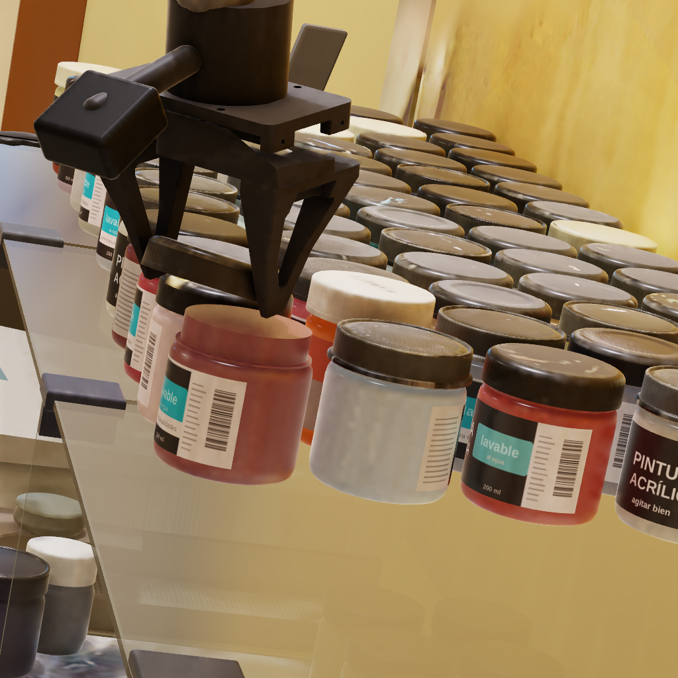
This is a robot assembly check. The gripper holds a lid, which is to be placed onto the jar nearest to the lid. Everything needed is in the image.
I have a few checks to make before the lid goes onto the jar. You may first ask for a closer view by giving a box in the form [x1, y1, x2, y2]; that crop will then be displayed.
[90, 160, 410, 480]
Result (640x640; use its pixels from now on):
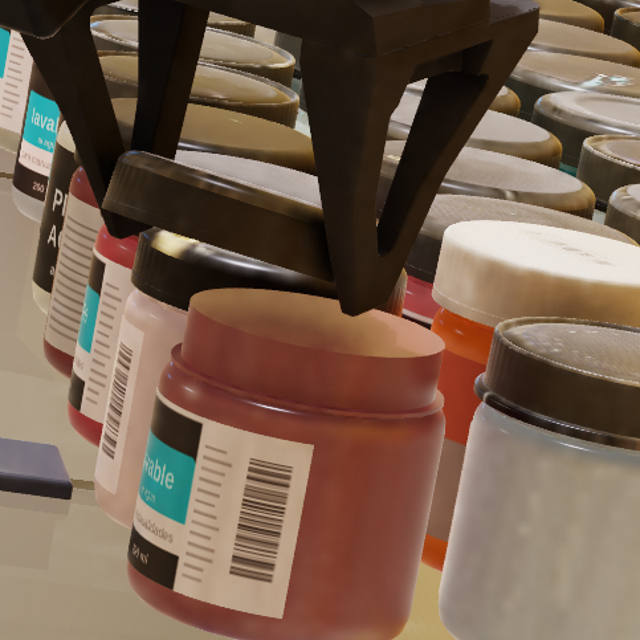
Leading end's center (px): (241, 251)
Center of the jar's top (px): (317, 322)
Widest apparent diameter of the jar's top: 260 px
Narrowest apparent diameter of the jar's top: 52 px
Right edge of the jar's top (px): (446, 345)
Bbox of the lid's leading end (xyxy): [101, 207, 380, 295]
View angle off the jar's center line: 78°
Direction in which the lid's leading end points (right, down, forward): [-0.30, 0.95, 0.03]
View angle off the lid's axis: 89°
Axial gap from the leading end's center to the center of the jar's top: 12.6 mm
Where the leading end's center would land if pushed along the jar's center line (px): (232, 302)
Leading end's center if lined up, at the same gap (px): (327, 270)

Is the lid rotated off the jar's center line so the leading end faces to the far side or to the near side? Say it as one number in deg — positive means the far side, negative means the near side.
-10

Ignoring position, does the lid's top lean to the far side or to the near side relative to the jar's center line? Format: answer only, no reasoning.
Far side

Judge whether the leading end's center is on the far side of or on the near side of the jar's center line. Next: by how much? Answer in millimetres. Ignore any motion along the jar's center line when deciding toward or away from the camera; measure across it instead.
4.4 mm to the far side

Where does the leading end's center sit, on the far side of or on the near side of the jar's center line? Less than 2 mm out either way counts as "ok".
Far side

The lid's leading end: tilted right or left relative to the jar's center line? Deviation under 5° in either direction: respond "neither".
Left

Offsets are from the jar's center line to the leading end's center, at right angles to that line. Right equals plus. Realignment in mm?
20.6 mm
